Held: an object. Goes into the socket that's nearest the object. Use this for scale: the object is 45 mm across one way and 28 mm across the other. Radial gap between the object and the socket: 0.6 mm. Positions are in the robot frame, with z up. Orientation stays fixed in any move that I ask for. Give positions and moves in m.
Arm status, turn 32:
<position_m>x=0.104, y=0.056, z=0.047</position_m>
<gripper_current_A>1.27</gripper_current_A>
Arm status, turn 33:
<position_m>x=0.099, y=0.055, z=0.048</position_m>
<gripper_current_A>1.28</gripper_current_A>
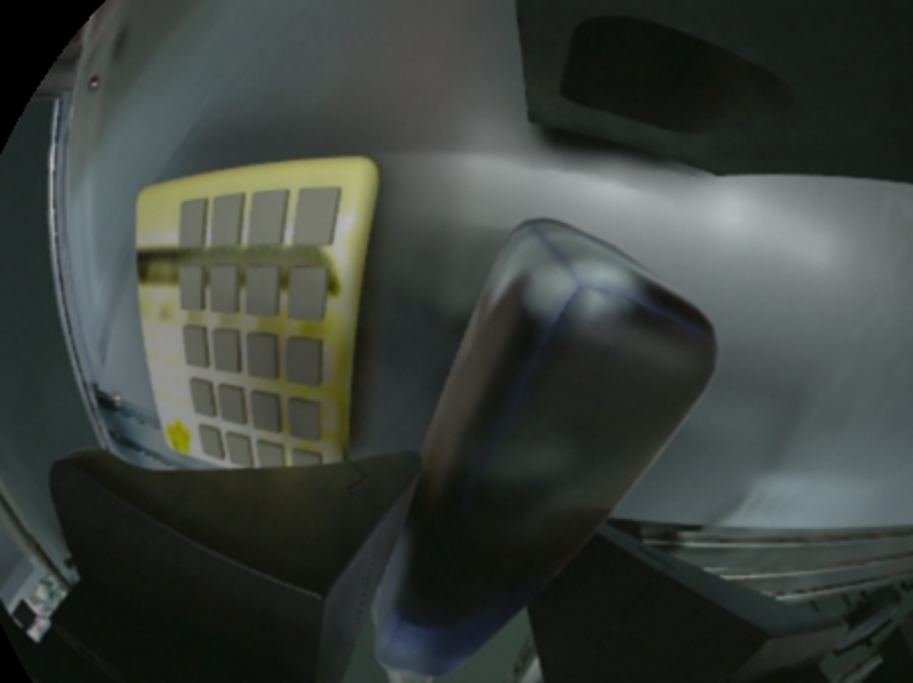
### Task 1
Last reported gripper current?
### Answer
1.28 A

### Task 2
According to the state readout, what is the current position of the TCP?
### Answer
x=0.099, y=0.055, z=0.048

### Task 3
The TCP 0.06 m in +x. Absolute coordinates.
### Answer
x=0.159, y=0.055, z=0.048
